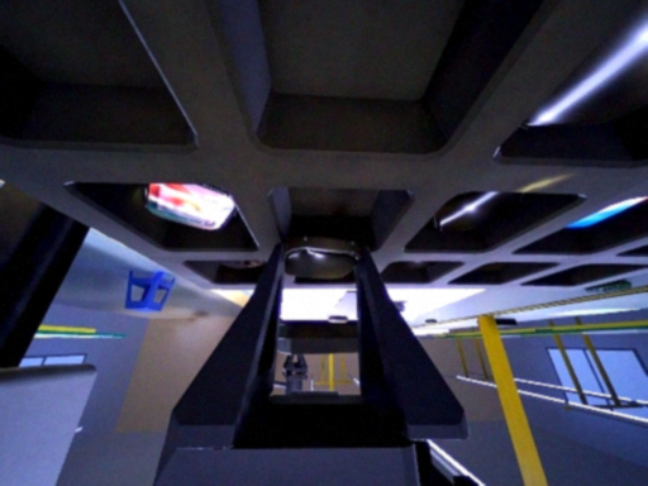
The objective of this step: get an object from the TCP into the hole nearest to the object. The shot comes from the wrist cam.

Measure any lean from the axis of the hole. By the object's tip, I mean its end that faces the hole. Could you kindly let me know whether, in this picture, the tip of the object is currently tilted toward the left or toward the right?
The tip is tilted toward the right.
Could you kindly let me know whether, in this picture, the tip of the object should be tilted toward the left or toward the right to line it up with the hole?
The tip should be tilted toward the left.
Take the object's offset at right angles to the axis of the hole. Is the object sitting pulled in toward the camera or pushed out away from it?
Pushed out away from the camera, 20.1 mm.
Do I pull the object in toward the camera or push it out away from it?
Pull it in toward the camera, 20.1 mm.
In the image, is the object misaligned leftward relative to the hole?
Yes
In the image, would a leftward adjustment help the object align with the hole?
No
